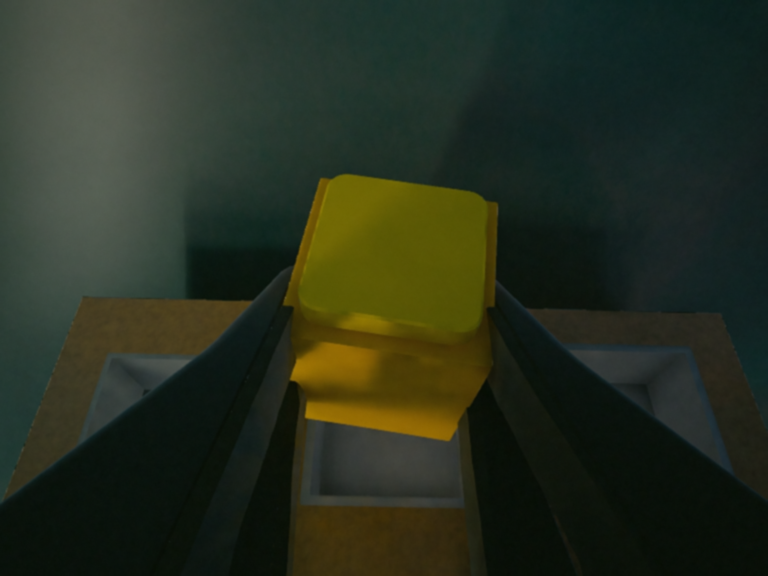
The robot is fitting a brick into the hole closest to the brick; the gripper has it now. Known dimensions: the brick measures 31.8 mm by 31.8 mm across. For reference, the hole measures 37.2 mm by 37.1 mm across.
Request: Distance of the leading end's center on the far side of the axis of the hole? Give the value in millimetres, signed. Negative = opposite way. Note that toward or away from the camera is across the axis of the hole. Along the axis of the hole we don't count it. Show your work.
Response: Leading end at (385, 359), hole at (393, 415)
Gap along the axis ≈ 15.2 mm
Pushed straight in, it lands at (383, 385)
Its miss has a component of 28.8 px away from the camera
Scale that way ≈ 3.91 px/mm
Offset = 28.8 / 3.91 = 7.4 mm
So: 7.4

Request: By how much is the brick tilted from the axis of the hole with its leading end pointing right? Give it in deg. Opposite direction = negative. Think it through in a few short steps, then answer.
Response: Leading end at (385, 359)
30 mm back along its center line: (393, 289)
If it were straight, that would be at (390, 288)
The difference has a component of 3.3 px right
At about 5.73 px/mm, that's 3.3 / 5.73 = 0.6 mm
Its back end leans asin(0.6 / 30) = 1° that way, so its leading end points left
So: -1

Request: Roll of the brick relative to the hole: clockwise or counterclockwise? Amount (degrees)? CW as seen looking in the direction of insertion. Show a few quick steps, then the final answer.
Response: Across its leading end, its midline runs from (315, 349) to (455, 370)
Matched to the hole, that would run from (314, 357) to (455, 362)
So it's rolled about 8° clockwise
So: Clockwise, 8 degrees

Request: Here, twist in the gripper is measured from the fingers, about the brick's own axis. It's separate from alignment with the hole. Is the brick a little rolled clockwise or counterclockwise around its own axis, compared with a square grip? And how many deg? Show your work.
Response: Across its leading end, its midline runs from (315, 349) to (455, 370)
Square in the fingers, that would run from (314, 357) to (455, 362)
So it's rolled about 8° clockwise
So: Clockwise, 8 degrees

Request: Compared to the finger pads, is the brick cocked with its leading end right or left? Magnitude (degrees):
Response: 0 degrees
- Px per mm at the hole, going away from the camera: 4.0
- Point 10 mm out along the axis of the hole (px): (395, 400)
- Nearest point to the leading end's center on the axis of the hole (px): (396, 392)
